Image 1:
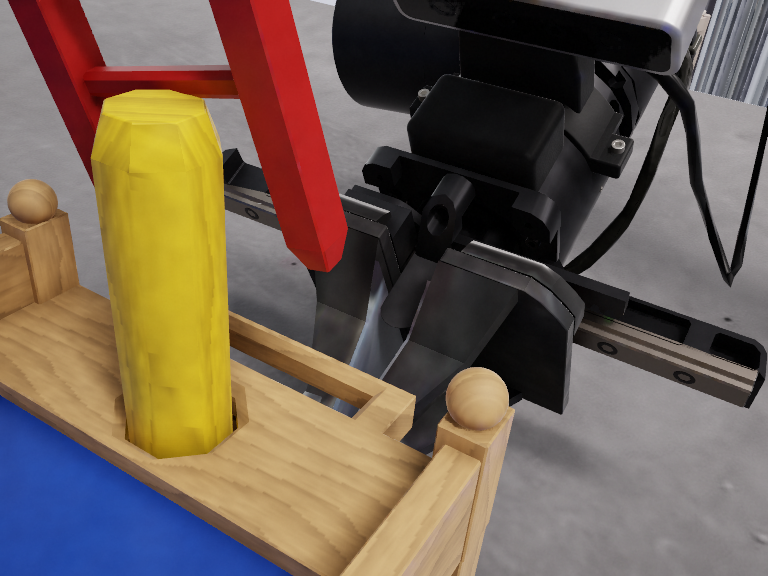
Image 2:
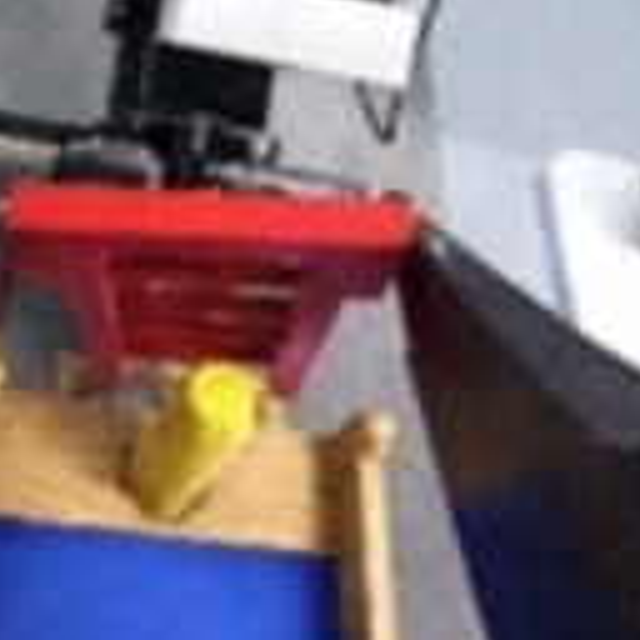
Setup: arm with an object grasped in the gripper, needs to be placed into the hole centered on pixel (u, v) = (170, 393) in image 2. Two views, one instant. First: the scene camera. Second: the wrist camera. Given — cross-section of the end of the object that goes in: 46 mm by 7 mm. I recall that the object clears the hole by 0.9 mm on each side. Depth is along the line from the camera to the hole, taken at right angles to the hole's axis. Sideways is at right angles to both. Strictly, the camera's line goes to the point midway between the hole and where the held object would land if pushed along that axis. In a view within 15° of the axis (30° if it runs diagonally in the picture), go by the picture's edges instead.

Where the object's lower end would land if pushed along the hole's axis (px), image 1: x=233, y=373
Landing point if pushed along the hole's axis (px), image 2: x=170, y=425
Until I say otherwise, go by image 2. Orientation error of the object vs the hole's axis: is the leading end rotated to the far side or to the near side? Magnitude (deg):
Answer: Far side, 15 deg
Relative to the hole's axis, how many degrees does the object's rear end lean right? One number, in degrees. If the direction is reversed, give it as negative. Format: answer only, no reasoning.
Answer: -7
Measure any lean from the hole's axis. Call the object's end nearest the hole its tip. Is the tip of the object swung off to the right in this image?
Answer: Yes.
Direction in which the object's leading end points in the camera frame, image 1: [0.19, 0.81, 0.55]
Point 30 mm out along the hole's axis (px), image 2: x=199, y=345
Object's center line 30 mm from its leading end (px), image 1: x=164, y=75
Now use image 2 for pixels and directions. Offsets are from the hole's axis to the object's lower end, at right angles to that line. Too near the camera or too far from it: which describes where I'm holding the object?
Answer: Too near the camera.
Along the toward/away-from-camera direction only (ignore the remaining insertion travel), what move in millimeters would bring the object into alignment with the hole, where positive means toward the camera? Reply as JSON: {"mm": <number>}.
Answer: {"mm": -7}
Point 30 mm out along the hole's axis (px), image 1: x=258, y=211
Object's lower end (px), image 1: x=229, y=250
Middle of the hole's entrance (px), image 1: x=259, y=351
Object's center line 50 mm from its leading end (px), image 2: x=201, y=321
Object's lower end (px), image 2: x=196, y=385
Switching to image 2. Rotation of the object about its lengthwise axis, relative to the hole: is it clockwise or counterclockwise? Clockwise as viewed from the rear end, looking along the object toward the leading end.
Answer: Counterclockwise
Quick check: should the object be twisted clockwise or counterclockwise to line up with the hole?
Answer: clockwise
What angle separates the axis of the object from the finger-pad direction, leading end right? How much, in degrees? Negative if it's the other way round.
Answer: -1
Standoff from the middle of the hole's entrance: 26 mm
